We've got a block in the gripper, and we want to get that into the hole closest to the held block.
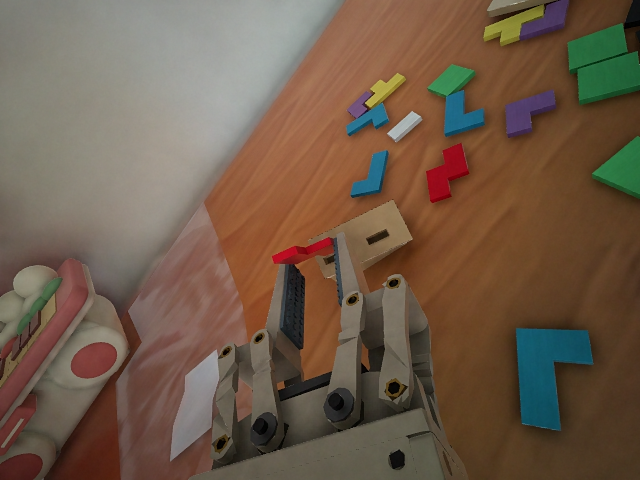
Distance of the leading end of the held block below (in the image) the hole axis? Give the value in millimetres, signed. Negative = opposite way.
-5
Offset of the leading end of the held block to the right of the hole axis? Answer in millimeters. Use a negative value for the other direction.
3
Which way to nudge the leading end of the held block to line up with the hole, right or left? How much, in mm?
3 mm left
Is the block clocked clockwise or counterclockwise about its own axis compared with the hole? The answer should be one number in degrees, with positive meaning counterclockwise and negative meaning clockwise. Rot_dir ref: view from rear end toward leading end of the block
-2.7
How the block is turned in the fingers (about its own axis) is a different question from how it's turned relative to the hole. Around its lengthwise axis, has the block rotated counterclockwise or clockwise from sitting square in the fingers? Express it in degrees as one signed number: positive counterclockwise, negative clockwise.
-1.4
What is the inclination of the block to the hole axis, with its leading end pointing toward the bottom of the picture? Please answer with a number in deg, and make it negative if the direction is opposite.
1.5
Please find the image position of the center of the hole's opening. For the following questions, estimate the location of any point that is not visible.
(334, 257)
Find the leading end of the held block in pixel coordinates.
(333, 248)
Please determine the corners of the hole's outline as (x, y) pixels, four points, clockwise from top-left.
(322, 258), (342, 248), (346, 255), (326, 265)
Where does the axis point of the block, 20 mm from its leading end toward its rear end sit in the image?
(324, 246)
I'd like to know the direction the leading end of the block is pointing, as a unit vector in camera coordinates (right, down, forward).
[0.33, 0.08, 0.94]
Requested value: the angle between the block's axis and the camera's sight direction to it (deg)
17.0
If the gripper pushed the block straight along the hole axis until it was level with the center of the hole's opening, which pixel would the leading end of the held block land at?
(338, 249)
